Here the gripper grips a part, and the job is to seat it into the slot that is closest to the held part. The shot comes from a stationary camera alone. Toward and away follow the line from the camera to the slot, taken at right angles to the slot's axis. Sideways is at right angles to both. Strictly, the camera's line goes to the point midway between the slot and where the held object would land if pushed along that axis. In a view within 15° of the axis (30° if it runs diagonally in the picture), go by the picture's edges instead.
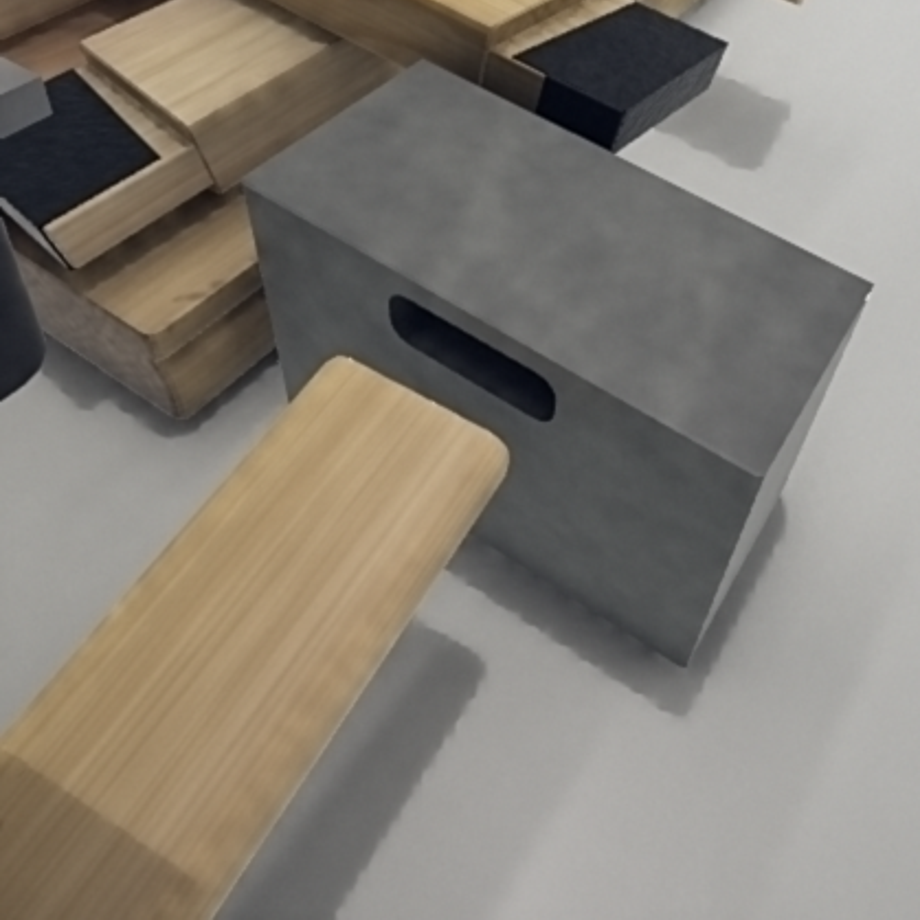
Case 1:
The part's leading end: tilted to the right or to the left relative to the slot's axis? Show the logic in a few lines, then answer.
Leading end at [423, 407]
50 mm back along its center line: [133, 789]
If it were straight, that would be at [87, 754]
The difference has a component of 57.5 px to the right
At about 9.86 px/mm, that's 57.5 / 9.86 = 5.8 mm
Its tail end leans asin(5.8 / 50) = 7° that way, so its leading end points to the left
=> Left

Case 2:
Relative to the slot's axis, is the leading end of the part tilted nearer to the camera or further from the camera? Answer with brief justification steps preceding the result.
If it were straight, the part would be seen about 65° from end-on
It's seen about 71° from end-on
Its tail end leans 71 - 65 = 6° further from the camera, so its leading end points nearer to the camera
=> Nearer

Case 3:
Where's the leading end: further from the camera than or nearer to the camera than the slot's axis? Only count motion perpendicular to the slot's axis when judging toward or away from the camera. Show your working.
Leading end at [423, 407], slot at [470, 358]
Gap along the axis ≈ 11.0 mm
Pushed straight in, it lands at [474, 354]
Its miss has a component of 5.8 px nearer to the camera
Scale that way ≈ 3.46 px/mm
Offset = 5.8 / 3.46 = 1.7 mm
=> Nearer

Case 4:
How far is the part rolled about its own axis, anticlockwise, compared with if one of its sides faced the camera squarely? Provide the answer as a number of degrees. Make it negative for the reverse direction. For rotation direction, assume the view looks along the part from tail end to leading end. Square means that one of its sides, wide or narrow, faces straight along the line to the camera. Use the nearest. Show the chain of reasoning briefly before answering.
Across its leading end, its midline runs from [337, 362] to [513, 455]
Square to the camera, that would run from [337, 346] to [508, 467]
So it's rolled about 21° anticlockwise
=> 21

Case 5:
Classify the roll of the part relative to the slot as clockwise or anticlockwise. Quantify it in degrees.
1° clockwise

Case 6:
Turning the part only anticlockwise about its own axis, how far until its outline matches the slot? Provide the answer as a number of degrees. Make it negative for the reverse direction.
1
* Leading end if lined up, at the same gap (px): [419, 411]
